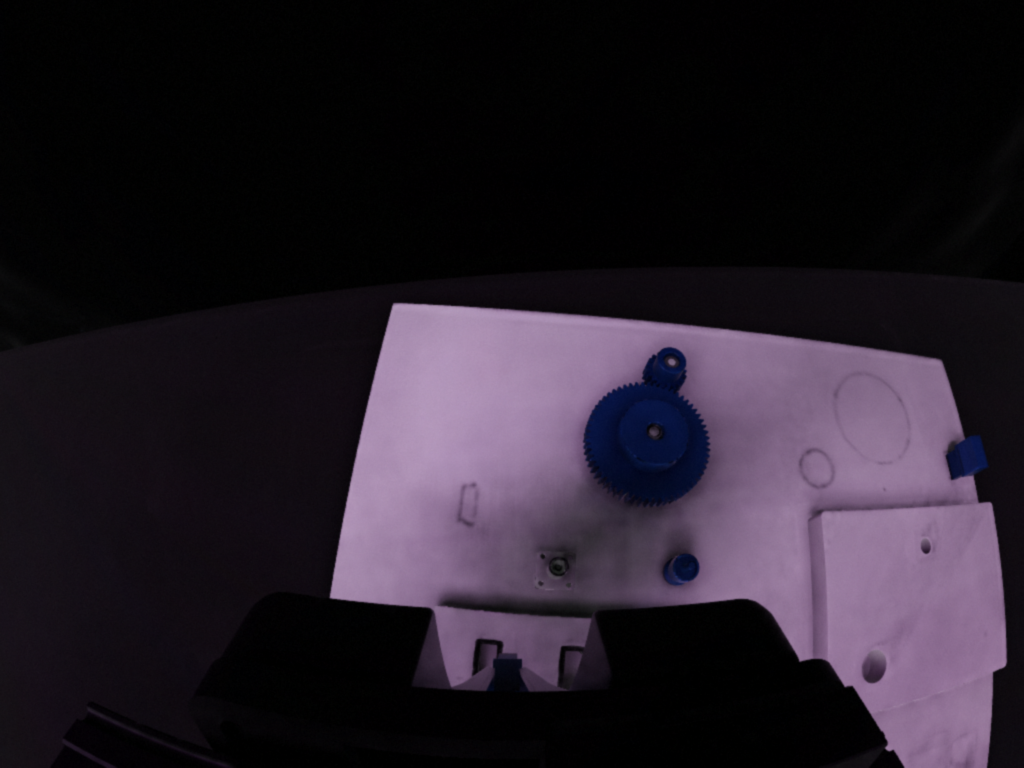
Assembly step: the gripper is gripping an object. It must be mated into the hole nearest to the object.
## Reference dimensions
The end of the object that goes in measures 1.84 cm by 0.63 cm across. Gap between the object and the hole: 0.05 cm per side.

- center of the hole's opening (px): (486, 666)
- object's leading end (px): (507, 677)
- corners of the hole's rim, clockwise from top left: (480, 643), (497, 645), (493, 688), (475, 687)
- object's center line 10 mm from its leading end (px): (507, 687)
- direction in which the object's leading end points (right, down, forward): [0.01, 0.26, 0.97]
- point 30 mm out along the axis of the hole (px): (482, 672)
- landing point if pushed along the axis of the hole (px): (508, 669)

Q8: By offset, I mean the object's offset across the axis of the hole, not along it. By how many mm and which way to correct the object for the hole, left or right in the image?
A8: 9 mm left

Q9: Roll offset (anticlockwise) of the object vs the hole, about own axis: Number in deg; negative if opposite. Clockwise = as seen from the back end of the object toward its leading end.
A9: +4.3

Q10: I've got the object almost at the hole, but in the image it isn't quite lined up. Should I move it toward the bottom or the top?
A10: top

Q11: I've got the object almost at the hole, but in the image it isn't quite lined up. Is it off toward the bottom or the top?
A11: bottom

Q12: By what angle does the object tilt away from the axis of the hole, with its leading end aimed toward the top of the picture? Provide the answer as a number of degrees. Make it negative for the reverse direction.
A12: +13.2

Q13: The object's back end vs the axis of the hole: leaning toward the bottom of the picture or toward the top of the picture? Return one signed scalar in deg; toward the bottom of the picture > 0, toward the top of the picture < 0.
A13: +13.2
